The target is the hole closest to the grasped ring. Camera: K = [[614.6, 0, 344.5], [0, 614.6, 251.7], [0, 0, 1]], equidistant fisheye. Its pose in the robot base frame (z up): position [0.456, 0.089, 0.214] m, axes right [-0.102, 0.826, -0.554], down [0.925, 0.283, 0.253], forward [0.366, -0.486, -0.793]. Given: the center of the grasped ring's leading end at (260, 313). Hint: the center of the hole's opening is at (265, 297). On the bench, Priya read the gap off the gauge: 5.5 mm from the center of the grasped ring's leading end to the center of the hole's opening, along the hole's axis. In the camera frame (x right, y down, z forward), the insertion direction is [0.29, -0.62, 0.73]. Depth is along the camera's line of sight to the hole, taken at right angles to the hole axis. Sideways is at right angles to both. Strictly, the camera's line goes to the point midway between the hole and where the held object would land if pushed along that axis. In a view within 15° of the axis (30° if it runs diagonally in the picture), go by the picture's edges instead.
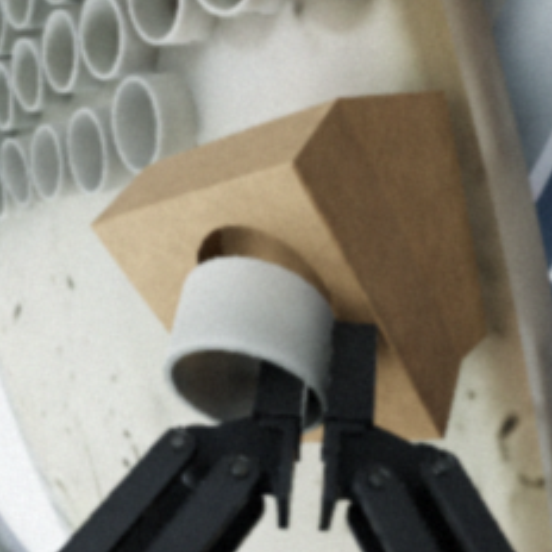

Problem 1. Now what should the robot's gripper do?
Tilt the grasped ring's rear end 16° to the left and 3° toward the viewer, pivoting on its leading end. Shift the grasped ring 0.6 mm to the left and 1.7 mm away from the viewer. Then guide it straight in.
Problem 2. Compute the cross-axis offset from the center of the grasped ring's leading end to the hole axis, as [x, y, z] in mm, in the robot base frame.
[1.2, -1.4, 0.0]
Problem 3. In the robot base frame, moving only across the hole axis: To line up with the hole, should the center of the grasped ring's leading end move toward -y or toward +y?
-y
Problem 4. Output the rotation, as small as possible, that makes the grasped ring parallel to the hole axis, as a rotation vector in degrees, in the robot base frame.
[13, -10, -2]
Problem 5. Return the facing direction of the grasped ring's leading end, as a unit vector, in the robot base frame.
[-0.46, -0.49, -0.74]
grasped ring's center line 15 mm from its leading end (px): (249, 383)
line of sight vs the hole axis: 50°
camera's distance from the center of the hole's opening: 12.2 cm
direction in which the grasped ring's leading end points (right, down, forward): [0.05, -0.76, 0.65]
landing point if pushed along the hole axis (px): (271, 294)
